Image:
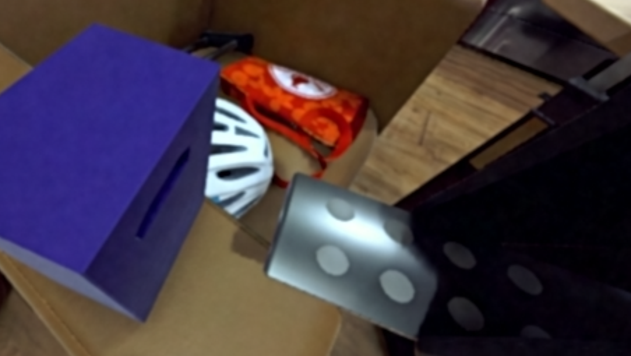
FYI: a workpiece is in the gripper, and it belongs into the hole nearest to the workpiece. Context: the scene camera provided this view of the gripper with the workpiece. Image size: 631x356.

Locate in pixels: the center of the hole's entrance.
(165, 189)

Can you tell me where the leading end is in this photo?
(279, 219)

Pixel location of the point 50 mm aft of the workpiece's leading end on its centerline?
(476, 296)

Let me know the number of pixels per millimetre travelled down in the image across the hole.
3.4

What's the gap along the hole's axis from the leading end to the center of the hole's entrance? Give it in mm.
33.1 mm

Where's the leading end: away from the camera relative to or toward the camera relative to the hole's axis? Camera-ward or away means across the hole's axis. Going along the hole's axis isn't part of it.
Toward

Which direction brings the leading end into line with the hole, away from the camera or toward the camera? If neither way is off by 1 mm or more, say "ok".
Away

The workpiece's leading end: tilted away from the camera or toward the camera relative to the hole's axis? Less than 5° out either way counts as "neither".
neither

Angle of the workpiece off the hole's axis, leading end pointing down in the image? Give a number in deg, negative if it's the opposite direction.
0

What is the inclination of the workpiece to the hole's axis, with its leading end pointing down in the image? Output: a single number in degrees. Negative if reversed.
0
